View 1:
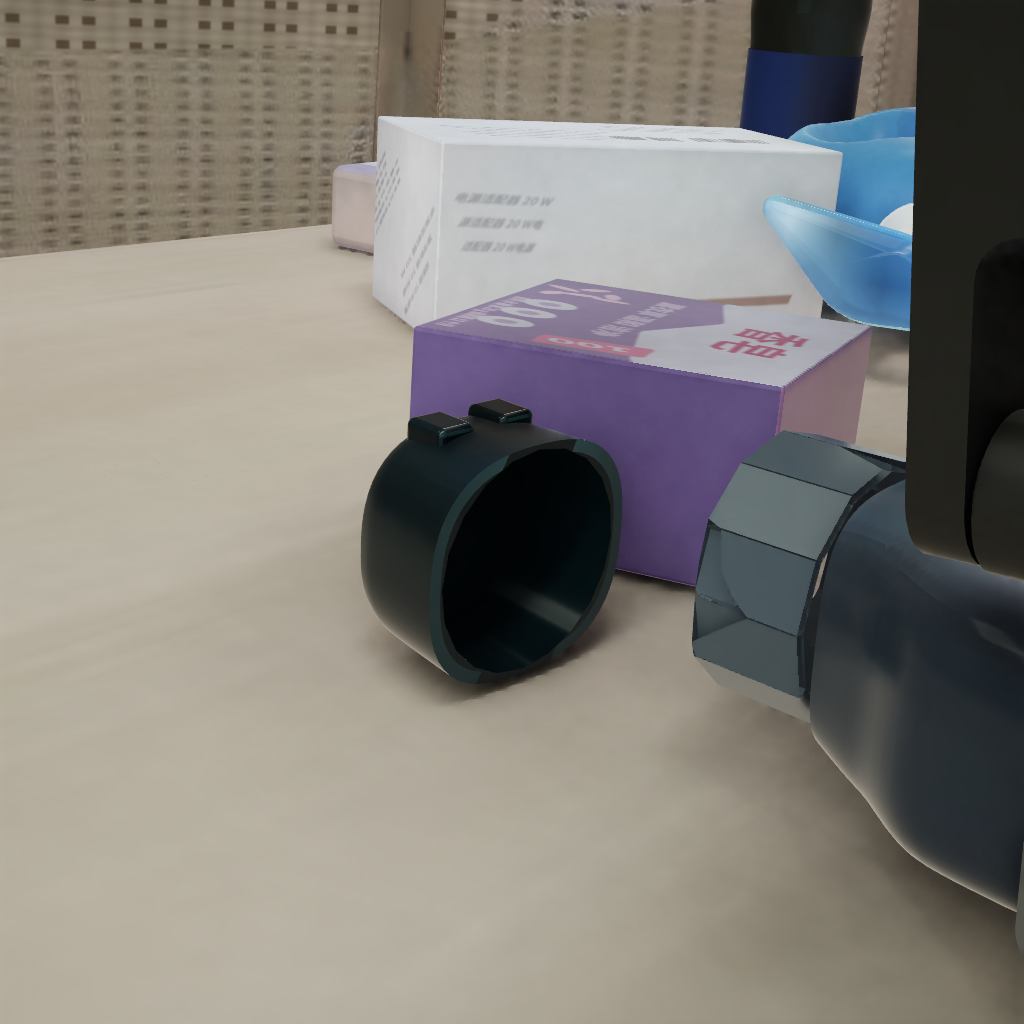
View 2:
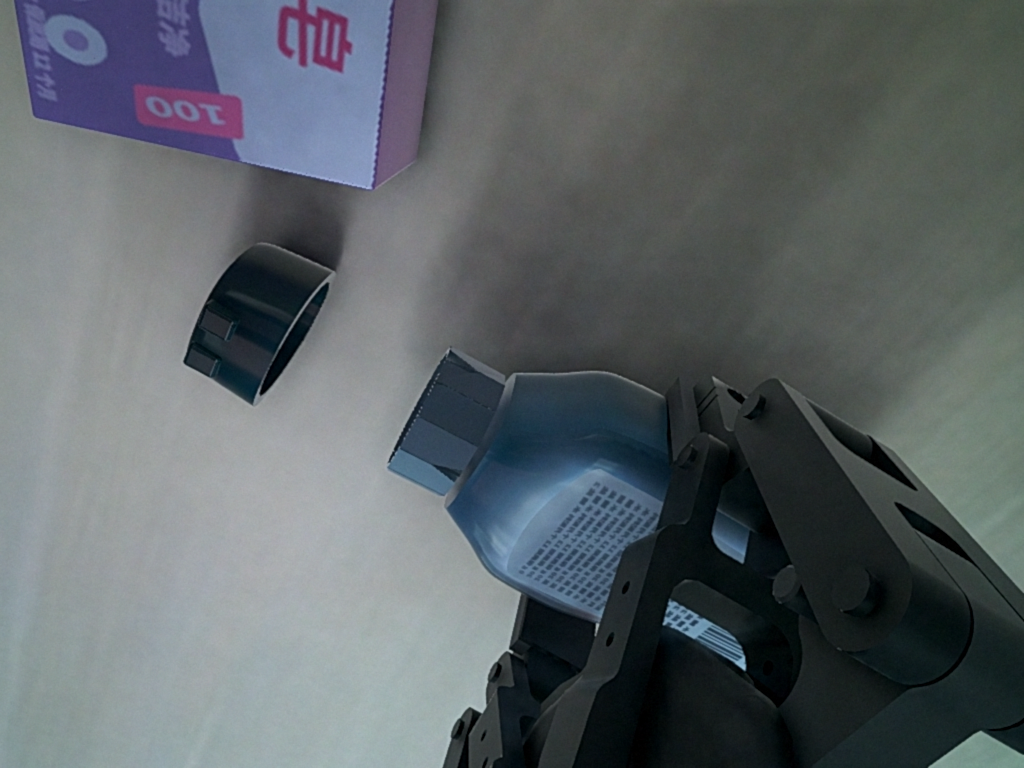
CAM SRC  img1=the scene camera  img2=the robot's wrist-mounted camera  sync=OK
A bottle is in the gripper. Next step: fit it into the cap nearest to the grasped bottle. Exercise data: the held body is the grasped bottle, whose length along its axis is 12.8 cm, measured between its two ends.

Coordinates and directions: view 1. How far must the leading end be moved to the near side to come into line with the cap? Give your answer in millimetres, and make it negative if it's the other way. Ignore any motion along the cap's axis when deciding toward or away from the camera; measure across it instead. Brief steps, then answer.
View 1: leading end at [767, 558], cap at [531, 561]
View 2: leading end at [417, 407], cap at [295, 338]
Let g be the gap along the axis, d the offset away from view 1's camera, and s the offset downward in view 1
s ≈ -13.2 mm
In view 1 it looks 28.0 mm out along the axis: 0.77 g + 0.63 d + 0.03 s = 28.0
In view 2 it looks 0.1 mm across the axis (down is positive): -0.99 d - 0.12 s = 0.1
Solving: g = 35.7 mm, d = 1.5 mm
Answer: 1.5
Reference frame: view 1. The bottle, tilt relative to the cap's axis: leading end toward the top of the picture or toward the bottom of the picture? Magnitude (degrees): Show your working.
Leading end at [767, 558]
30 mm back along its center line: [979, 630]
If it were straight, that would be at [972, 640]
The difference has a component of 12.2 px toward the top of the picture
At about 8.47 px/mm, that's 12.2 / 8.47 = 1.4 mm
Its rear end leans asin(1.4 / 30) = 3° that way, so its leading end points toward the bottom of the picture
Answer: Down, 3 deg
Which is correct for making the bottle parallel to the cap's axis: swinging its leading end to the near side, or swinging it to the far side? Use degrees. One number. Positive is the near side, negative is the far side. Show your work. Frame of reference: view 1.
If it were straight, the bottle would be seen about 59° from end-on
It's seen about 61° from end-on
Its rear end leans 61 - 59 = 2° to the far side, so its leading end points to the near side
Answer: -2
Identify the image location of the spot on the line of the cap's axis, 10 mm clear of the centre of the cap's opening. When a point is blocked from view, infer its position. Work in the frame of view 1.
[580, 584]
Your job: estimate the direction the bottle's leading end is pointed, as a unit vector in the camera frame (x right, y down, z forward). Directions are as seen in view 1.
[-0.73, -0.26, 0.63]
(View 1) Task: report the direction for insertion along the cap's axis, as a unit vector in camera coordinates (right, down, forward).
[-0.69, -0.30, 0.65]
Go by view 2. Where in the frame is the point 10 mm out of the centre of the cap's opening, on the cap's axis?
[329, 357]
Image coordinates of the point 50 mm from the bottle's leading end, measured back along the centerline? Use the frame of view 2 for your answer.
[583, 495]
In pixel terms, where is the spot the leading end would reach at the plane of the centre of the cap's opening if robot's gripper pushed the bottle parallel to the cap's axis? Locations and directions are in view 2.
[289, 335]
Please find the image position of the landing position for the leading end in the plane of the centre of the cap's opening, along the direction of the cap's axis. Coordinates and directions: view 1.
[572, 481]
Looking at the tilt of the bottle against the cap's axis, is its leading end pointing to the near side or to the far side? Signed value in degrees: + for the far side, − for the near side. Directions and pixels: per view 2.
3
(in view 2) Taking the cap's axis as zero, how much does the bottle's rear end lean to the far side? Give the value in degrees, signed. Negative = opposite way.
-3
